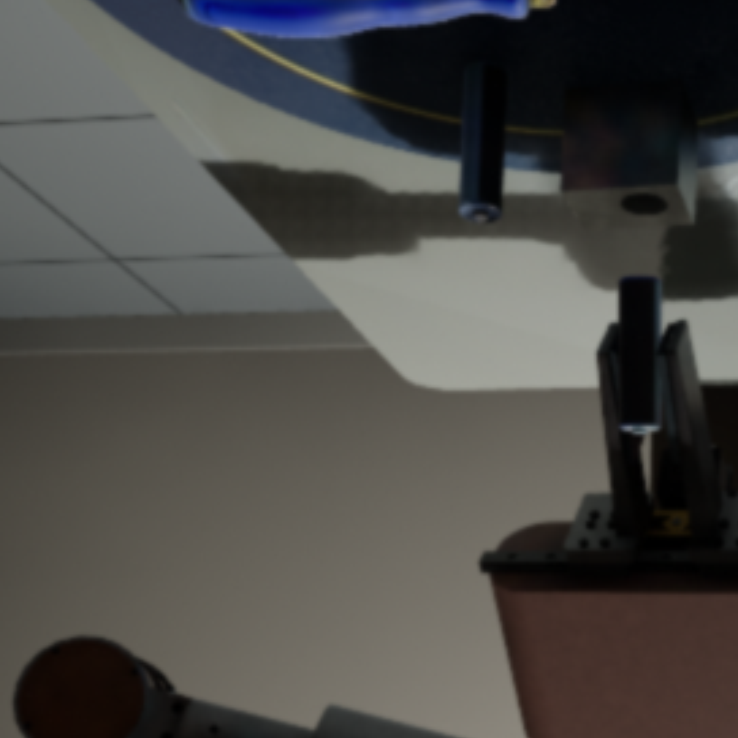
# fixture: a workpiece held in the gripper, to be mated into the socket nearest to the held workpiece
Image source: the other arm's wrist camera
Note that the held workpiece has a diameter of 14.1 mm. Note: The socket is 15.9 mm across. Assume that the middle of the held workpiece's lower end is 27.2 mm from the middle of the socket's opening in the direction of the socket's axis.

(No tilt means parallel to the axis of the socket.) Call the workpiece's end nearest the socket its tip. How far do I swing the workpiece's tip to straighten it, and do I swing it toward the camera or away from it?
11.5°, away from the camera
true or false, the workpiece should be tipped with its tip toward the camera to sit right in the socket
false
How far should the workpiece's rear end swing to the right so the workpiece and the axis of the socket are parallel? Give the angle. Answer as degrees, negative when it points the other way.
-2.6
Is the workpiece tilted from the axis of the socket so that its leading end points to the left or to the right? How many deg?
left, 2.6 deg
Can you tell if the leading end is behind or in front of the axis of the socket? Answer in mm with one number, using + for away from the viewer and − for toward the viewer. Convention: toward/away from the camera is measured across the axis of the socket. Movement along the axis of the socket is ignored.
-2.5
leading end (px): [640, 279]
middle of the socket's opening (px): [644, 204]
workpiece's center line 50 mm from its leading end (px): [639, 432]
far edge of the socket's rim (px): [643, 215]
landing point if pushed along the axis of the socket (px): [643, 201]
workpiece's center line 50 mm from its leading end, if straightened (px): [633, 425]
